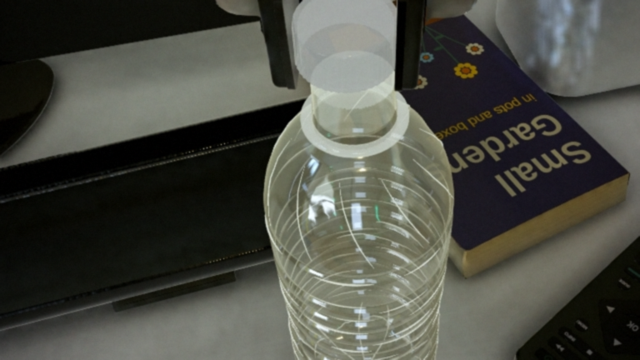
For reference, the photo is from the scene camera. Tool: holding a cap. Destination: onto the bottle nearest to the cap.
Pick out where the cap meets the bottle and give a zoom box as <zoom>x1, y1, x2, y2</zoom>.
<zoom>260, 0, 450, 190</zoom>
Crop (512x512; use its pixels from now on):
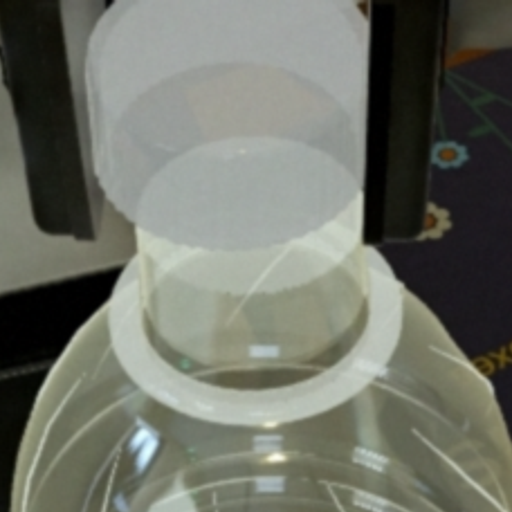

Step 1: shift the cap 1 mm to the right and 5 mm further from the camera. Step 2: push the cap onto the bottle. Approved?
No. That move goes the wrong way. Swing the cap's top 4° further from the camera, pivoting on its bottom. Move the cap 1 mm to the right and 5 mm nearer to the camera. Then guide it straight on.
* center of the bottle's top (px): [250, 212]
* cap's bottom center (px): [233, 147]
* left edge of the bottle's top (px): [134, 218]
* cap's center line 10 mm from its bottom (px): [230, 75]
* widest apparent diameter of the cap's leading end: 283 px
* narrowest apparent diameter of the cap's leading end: 201 px
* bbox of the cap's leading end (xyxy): [92, 51, 374, 252]
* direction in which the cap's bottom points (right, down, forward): [0.05, 0.58, 0.81]
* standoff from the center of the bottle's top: 5 mm
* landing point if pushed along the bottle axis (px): [234, 181]
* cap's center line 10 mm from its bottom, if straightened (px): [228, 71]
